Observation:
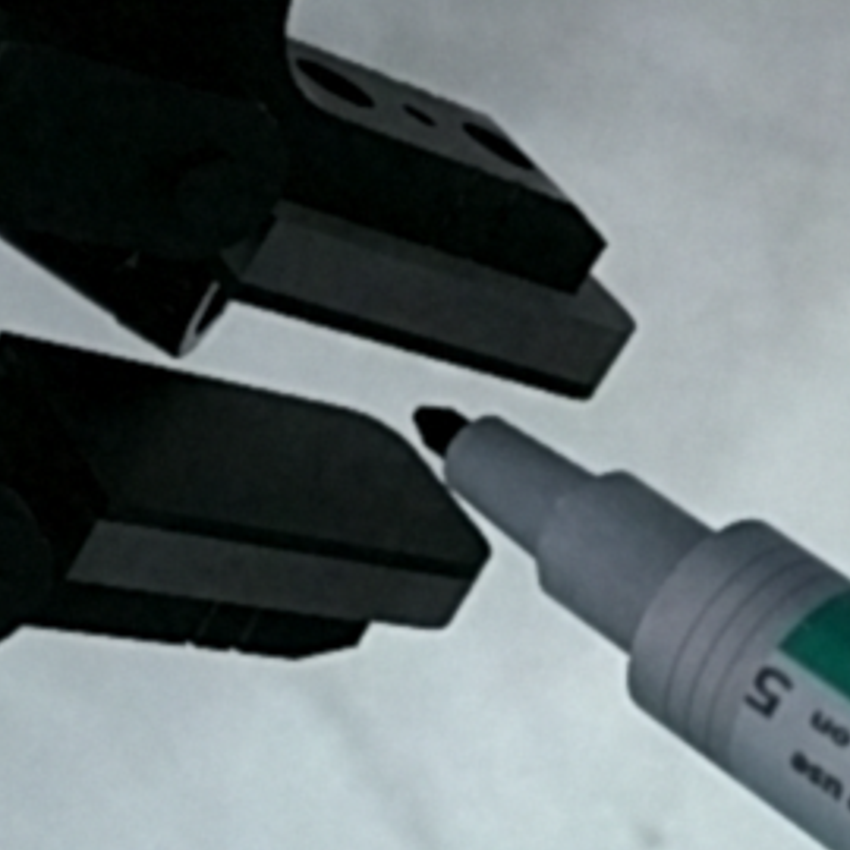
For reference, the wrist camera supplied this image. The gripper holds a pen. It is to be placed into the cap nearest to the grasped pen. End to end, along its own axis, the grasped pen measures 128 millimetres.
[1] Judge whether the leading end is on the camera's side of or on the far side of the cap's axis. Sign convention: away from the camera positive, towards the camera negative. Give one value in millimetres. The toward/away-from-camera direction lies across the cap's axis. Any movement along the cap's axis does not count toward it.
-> 0.0

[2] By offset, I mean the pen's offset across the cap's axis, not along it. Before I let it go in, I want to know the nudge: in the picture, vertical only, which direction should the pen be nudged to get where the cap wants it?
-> Up

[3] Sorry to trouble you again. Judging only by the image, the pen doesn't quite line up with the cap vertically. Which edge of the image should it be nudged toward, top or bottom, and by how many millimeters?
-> Top, 1.7 mm

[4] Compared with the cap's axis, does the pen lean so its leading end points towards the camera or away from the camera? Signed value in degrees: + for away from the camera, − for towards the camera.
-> +33

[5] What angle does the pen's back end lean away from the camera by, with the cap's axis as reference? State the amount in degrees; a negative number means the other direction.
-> -33
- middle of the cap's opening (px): (236, 274)
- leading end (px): (418, 413)
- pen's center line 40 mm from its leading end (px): (791, 676)
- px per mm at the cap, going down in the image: 12.7
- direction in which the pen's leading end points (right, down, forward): [-0.75, -0.44, 0.50]
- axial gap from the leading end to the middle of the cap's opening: 18.1 mm
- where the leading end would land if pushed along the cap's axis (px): (224, 292)
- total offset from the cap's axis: 1.7 mm
